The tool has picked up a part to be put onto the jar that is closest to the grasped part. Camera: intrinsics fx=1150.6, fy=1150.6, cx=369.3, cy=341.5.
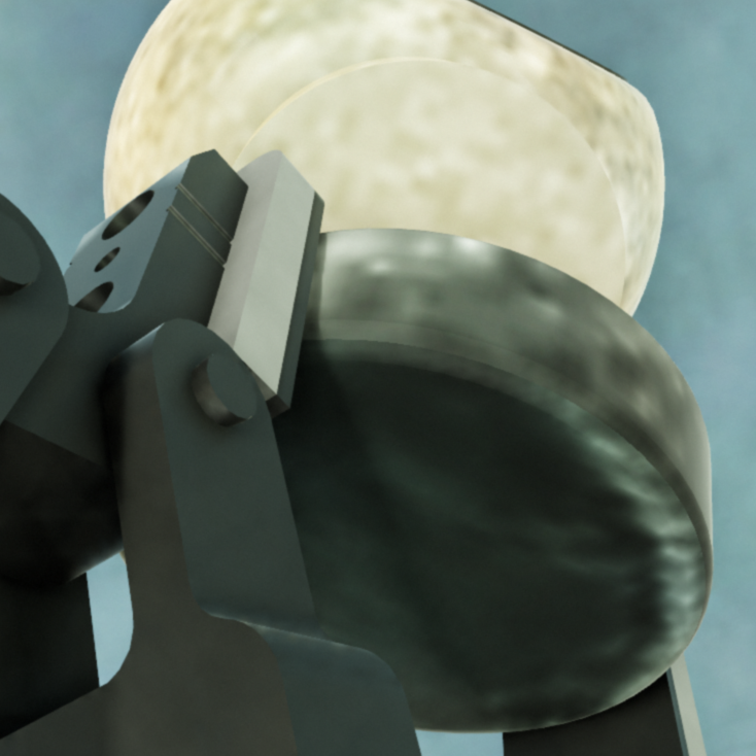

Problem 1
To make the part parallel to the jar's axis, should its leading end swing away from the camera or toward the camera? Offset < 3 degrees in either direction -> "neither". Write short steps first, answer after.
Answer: Leading end at (418, 456)
10 mm back along its center line: (402, 523)
If it were straight, that would be at (428, 495)
The difference has a component of 24.0 px away from the camera
At about 8.32 px/mm, that's 24.0 / 8.32 = 2.9 mm
Its tail end leans asin(2.9 / 10) = 17° that way, so its leading end points toward the camera
So: away
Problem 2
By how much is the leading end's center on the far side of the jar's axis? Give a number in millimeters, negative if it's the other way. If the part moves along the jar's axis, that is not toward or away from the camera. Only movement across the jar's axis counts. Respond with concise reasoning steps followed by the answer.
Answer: Leading end at (418, 456), jar at (416, 277)
Gap along the axis ≈ 20.3 mm
Pushed straight on, it lands at (401, 392)
Its miss has a component of 104.8 px away from the camera
Scale that way ≈ 7.28 px/mm
Offset = 104.8 / 7.28 = 14.4 mm
So: 14.4
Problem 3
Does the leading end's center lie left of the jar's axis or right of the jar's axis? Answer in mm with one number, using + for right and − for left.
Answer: -6.3
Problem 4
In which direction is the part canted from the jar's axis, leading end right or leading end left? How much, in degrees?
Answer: 21 degrees right
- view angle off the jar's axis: 17 degrees
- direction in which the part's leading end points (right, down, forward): [0.20, -0.65, 0.73]
